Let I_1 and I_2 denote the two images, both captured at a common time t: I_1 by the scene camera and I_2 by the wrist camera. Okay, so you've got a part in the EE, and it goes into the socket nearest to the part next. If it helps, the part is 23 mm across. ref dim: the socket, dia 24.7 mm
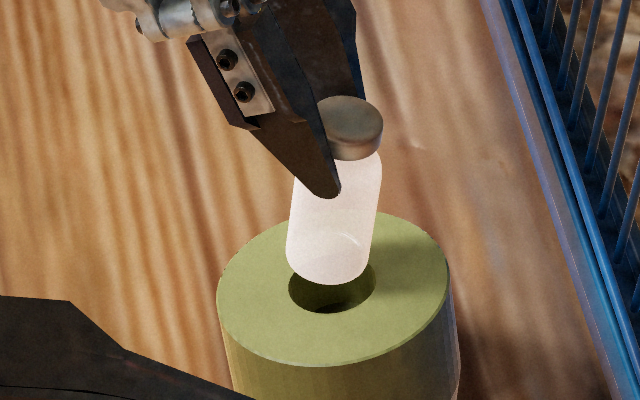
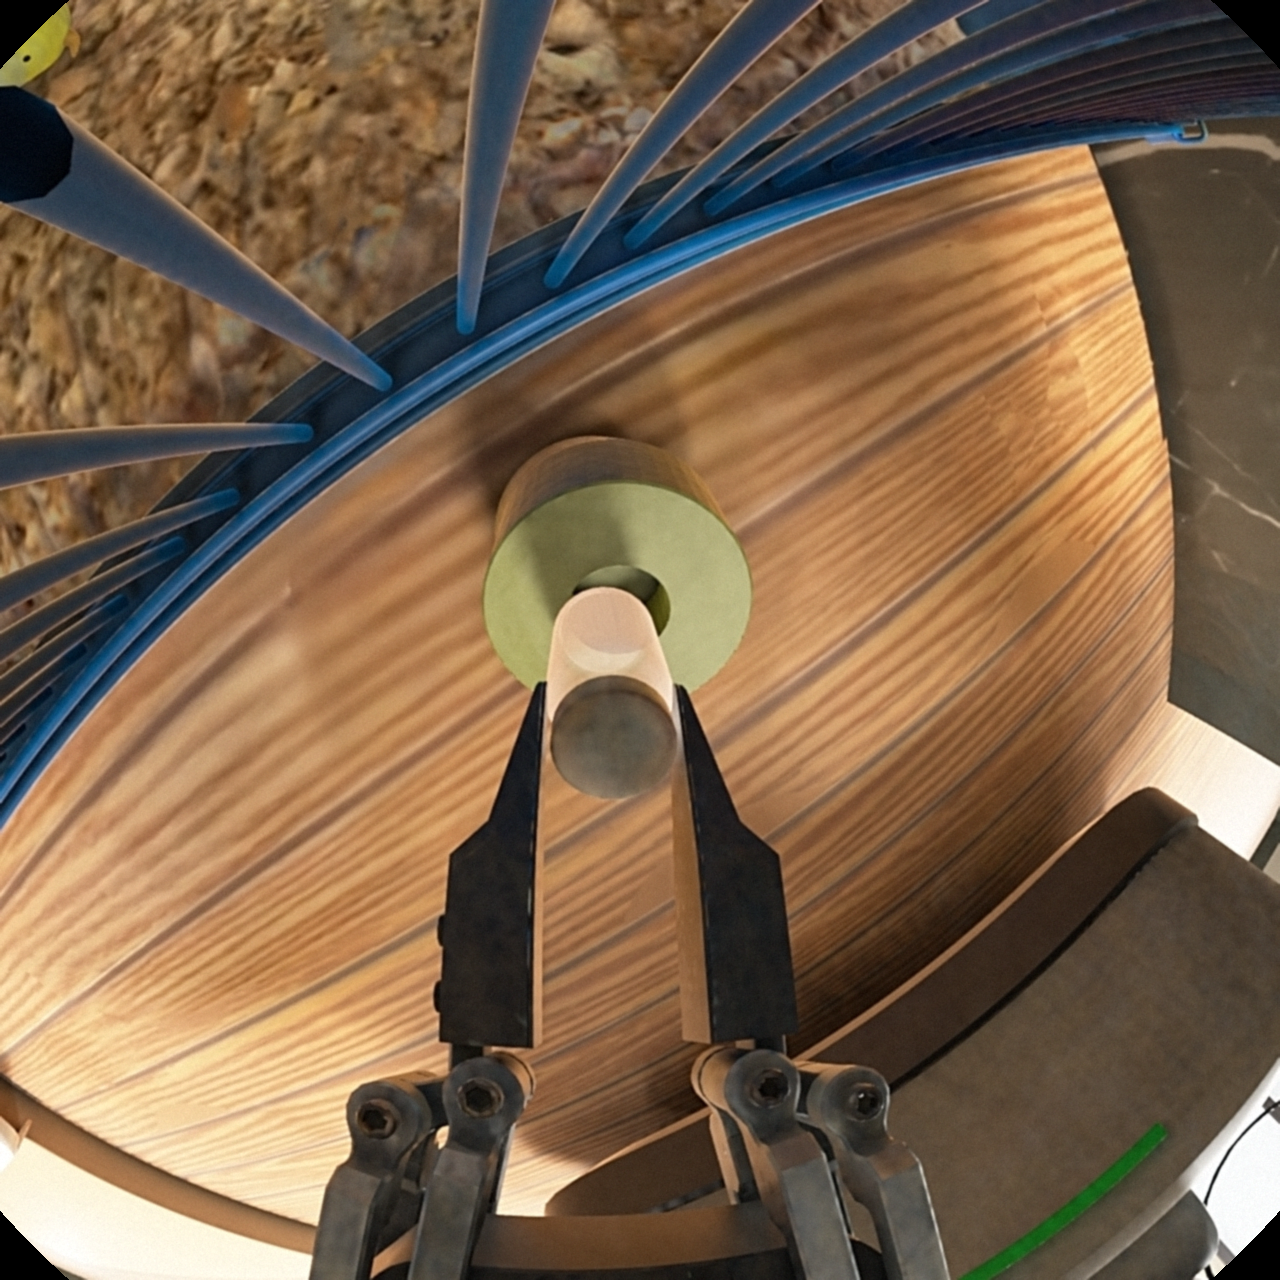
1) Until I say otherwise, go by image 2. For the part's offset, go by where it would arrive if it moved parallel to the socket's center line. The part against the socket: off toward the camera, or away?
away
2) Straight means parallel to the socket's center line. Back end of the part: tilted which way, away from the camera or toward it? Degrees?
Toward the camera, 14°
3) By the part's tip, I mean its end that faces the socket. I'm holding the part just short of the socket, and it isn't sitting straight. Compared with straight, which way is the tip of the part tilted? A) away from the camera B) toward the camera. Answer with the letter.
A
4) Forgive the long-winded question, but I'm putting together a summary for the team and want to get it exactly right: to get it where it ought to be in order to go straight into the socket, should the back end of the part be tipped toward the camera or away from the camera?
Away
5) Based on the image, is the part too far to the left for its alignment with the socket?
Yes
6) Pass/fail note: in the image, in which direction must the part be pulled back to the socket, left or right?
Right
